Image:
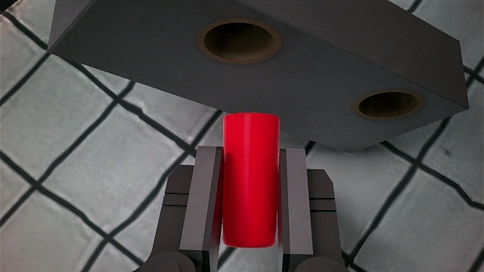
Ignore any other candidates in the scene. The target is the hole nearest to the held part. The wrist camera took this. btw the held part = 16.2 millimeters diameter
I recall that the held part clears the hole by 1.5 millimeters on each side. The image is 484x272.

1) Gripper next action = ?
Swing the held part's rear end 15° closer to the camera, pivoting on its leading end. Shift the held part 3.9 mm left and 16.2 mm closer to the camera. Then guide it straight in.
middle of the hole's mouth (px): (238, 42)
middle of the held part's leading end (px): (251, 117)
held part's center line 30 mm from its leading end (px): (249, 222)
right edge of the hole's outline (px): (274, 43)
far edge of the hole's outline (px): (239, 60)
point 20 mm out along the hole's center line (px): (237, 108)
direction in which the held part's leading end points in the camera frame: [0.02, -0.99, 0.14]
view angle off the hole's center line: 58°
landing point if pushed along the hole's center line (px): (252, 72)
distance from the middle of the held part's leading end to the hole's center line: 16.7 mm
